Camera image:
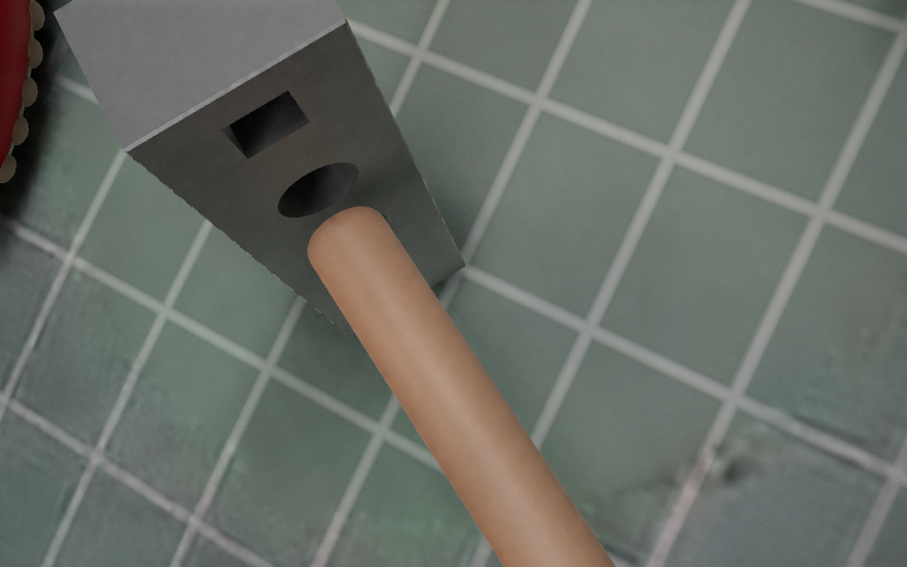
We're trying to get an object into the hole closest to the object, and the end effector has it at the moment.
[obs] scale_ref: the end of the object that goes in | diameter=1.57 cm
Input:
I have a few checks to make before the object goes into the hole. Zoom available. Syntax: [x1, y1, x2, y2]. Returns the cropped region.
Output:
[130, 10, 510, 390]
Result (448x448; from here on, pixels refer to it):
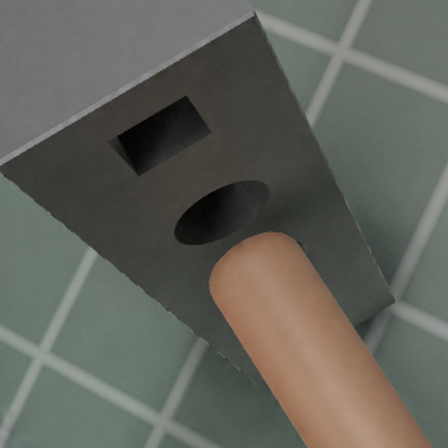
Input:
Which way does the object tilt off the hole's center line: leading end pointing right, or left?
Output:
left
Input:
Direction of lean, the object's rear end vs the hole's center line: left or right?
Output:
right
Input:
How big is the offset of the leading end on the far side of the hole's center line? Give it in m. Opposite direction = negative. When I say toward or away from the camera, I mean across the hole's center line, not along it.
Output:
0.0041
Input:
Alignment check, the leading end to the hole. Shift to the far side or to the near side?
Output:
near side
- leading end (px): [244, 253]
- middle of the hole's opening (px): [222, 213]
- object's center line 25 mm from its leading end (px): [328, 383]
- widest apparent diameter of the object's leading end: 90 px
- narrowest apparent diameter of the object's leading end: 34 px
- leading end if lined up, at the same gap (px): [239, 243]
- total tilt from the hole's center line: 3 degrees
